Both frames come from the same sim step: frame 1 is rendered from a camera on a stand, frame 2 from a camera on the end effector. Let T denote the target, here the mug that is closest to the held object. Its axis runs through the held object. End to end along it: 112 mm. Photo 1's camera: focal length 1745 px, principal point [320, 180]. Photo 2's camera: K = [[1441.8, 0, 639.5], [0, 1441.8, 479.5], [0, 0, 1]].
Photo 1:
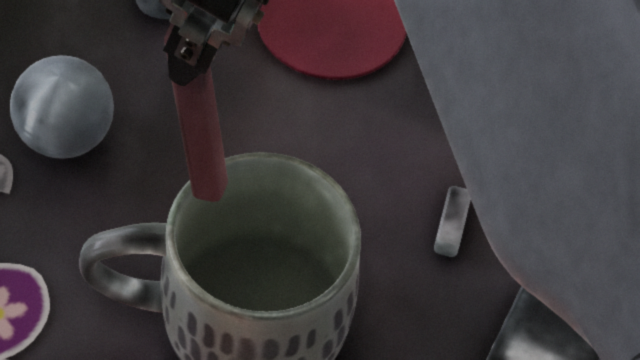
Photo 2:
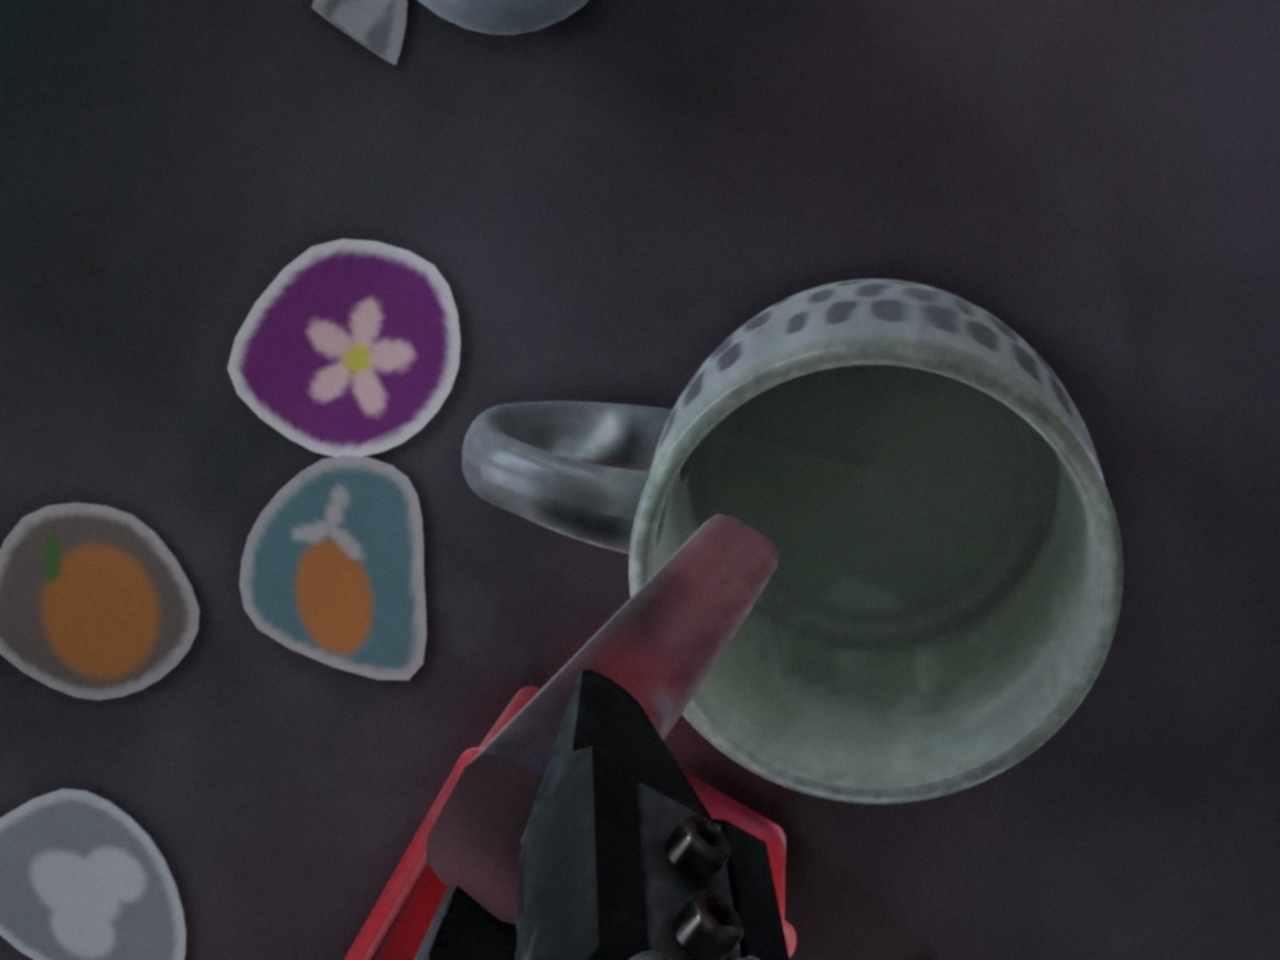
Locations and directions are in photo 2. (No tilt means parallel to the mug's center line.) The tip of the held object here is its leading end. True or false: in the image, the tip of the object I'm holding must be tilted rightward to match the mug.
False
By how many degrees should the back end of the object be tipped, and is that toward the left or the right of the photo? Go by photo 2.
7°, toward the right.
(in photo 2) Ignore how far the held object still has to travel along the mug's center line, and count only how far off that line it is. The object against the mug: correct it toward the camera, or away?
away
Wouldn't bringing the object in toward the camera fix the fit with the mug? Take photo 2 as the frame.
No
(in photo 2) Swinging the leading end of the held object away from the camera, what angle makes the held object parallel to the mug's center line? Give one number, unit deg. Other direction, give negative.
-3
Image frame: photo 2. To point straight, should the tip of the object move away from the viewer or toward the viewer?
toward
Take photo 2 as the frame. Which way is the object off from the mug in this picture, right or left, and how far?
Left, 26.3 mm
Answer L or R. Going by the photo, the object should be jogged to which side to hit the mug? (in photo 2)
R
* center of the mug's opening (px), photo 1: [264, 232]
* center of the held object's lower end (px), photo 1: [210, 186]
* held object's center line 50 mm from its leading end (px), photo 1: [199, 122]
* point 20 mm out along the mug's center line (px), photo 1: [266, 210]
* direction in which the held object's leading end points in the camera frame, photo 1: [0.05, 0.58, 0.81]
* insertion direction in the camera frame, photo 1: [-0.08, 0.54, 0.84]
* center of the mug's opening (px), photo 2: [869, 584]
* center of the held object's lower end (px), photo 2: [727, 566]
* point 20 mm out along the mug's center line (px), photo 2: [869, 621]
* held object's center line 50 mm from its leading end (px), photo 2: [657, 653]
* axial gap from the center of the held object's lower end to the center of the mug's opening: 28.5 mm
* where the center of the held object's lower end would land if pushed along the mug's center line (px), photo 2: [741, 518]
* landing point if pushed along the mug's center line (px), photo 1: [208, 217]
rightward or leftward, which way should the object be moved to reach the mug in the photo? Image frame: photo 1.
rightward
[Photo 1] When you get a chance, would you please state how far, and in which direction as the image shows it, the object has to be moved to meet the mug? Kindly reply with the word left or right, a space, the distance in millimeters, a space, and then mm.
right 27.4 mm
